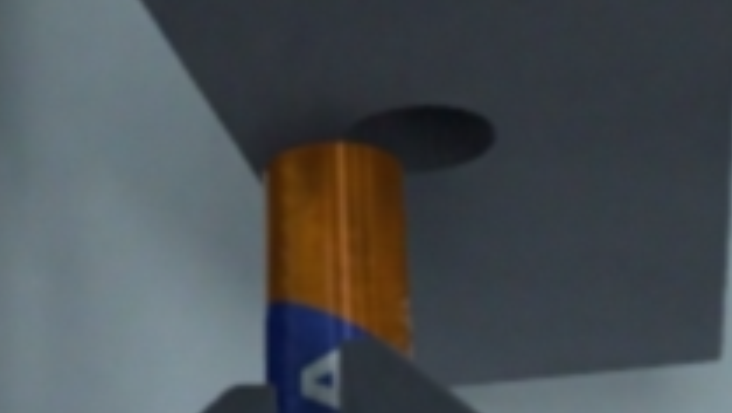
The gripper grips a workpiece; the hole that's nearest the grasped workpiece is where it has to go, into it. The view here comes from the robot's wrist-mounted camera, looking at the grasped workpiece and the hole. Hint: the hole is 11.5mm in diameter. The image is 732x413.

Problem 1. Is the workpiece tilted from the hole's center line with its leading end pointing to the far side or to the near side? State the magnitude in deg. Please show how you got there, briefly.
Leading end at [332, 155]
10 mm back along its center line: [336, 282]
If it were straight, that would be at [337, 282]
The difference has a component of 0.1 px to the near side
At about 4.85 px/mm, that's 0.1 / 4.85 = 0.0 mm
Its back end leans asin(0.0 / 10) = 0° that way
Answer: 0°

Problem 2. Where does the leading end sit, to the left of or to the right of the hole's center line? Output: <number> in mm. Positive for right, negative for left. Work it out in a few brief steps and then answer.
Leading end at [332, 155], hole at [417, 140]
Gap along the axis ≈ 0.0 mm
Pushed straight in, it lands at [332, 155]
Its miss has a component of 86.5 px left
Scale that way ≈ 13.54 px/mm
Offset = 86.5 / 13.54 = 6.4 mm
Answer: -6.4

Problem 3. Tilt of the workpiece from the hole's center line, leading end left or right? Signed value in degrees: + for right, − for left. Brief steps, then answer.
Leading end at [332, 155]
10 mm back along its center line: [336, 282]
If it were straight, that would be at [337, 282]
The difference has a component of 1.6 px left
At about 14.0 px/mm, that's 1.6 / 14.0 = 0.1 mm
Its back end leans asin(0.1 / 10) = 1° that way, so its leading end points right
Answer: 1
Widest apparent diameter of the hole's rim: 157 px
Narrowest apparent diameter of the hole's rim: 67 px
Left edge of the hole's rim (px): [339, 145]
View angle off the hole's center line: 65°
